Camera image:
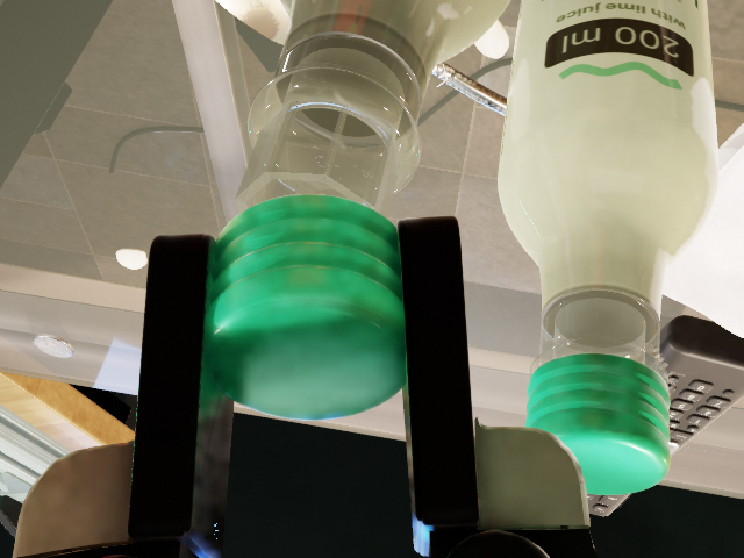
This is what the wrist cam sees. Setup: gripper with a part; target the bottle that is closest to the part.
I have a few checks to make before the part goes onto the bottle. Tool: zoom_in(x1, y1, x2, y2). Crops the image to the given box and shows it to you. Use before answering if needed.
zoom_in(200, 110, 500, 410)
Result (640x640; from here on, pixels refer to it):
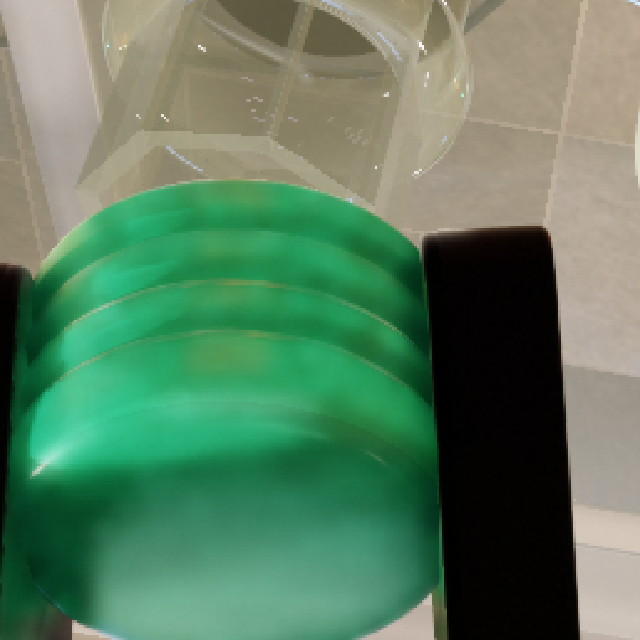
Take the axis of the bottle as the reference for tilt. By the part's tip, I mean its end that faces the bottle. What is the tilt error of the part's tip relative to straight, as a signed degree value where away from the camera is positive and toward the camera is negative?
+8°
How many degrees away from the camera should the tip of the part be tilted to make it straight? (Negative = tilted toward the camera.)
-8°
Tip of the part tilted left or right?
Left
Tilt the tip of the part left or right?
Right
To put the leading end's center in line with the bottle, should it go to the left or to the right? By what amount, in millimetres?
2.0 mm left
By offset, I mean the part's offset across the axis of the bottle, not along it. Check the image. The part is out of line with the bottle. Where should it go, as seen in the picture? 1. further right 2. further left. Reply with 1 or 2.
2
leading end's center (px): [241, 323]
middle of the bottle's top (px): [233, 239]
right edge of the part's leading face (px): [445, 356]
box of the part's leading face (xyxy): [27, 167, 452, 454]
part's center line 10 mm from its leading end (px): [236, 452]
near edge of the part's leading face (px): [282, 171]
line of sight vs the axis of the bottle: 52 deg
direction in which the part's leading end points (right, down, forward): [-0.02, -0.76, 0.65]
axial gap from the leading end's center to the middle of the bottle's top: 6.4 mm
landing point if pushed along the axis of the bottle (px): [264, 244]
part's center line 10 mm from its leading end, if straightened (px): [202, 459]
